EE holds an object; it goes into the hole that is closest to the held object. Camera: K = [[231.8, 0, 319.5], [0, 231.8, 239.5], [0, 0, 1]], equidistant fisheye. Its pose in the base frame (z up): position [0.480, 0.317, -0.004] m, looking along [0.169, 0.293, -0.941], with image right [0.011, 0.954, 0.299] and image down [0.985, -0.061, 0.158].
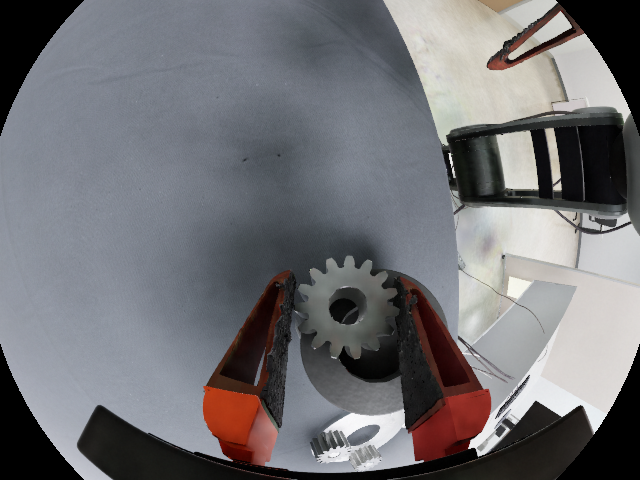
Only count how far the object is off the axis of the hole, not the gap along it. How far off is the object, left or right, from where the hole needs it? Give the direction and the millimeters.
17 mm left
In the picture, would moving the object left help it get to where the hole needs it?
No
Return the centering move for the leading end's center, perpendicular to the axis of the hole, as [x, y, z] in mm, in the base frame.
[11.0, 13.4, 14.7]
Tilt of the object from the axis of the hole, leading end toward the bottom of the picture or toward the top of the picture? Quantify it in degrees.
up, 3 deg
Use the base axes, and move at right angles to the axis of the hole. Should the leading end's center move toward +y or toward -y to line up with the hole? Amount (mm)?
+y, 13 mm
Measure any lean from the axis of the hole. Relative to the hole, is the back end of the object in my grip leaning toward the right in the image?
Yes
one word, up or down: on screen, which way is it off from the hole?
up
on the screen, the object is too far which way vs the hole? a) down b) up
b
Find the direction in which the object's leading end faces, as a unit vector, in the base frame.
[0.57, 0.27, -0.78]
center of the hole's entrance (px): (378, 341)
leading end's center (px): (343, 313)
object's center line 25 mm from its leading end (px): (348, 305)
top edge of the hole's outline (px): (376, 299)
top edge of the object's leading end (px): (342, 272)
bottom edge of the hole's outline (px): (380, 383)
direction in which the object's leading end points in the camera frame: [0.03, 0.42, 0.91]
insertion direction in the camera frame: [0.08, 0.46, 0.88]
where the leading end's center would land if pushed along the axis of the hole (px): (343, 314)
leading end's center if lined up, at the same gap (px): (380, 340)
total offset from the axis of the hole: 23 mm
